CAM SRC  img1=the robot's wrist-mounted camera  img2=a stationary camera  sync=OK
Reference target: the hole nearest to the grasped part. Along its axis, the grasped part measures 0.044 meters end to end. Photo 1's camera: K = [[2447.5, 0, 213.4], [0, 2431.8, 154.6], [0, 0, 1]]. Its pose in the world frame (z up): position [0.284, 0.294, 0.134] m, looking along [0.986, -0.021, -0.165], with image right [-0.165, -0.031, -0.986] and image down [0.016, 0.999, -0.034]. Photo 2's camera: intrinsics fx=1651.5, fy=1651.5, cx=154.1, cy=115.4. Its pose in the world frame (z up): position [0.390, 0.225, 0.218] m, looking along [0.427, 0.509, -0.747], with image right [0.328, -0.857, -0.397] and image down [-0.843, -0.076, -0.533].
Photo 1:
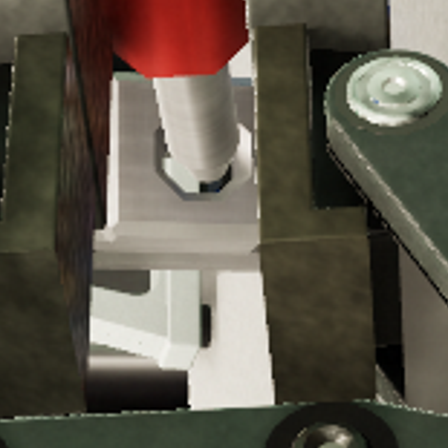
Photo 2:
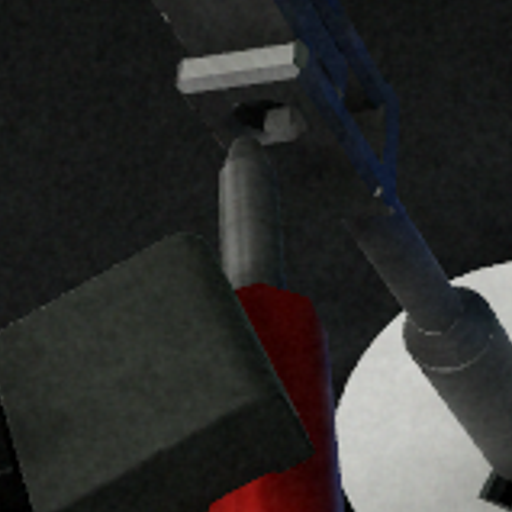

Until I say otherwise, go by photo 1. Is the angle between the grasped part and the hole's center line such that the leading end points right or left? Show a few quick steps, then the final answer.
Leading end at (208, 166)
20 mm back along its center line: (182, 22)
If it were straight, that would be at (271, 91)
The difference has a component of 85.1 px left
At about 15.81 px/mm, that's 85.1 / 15.81 = 5.4 mm
Its rear end leans asin(5.4 / 20) = 16° that way, so its leading end points right
Answer: Right

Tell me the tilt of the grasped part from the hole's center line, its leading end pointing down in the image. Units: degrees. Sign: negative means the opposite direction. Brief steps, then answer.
Leading end at (208, 166)
20 mm back along its center line: (182, 22)
If it were straight, that would be at (271, 91)
The difference has a component of 70.1 px up in the image
At about 15.38 px/mm, that's 70.1 / 15.38 = 4.6 mm
Its rear end leans asin(4.6 / 20) = 13° that way, so its leading end points down in the image
Answer: +13

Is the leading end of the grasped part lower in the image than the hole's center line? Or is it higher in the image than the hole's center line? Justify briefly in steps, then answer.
Leading end at (208, 166), hole at (202, 153)
Gap along the axis ≈ 2.4 mm
Pushed straight in, it lands at (202, 174)
Its miss has a component of 21.0 px down in the image
Scale that way ≈ 13.67 px/mm
Offset = 21.0 / 13.67 = 1.5 mm
Answer: Lower
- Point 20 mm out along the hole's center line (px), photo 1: (263, 78)
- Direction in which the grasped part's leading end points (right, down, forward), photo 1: [0.08, 0.46, 0.89]
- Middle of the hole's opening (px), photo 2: (265, 121)
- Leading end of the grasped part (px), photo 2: (246, 145)
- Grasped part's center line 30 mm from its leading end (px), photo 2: (260, 413)
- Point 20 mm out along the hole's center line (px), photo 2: (244, 331)
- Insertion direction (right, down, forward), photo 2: [0.12, -0.85, 0.51]
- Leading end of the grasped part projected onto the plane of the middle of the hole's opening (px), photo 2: (248, 122)
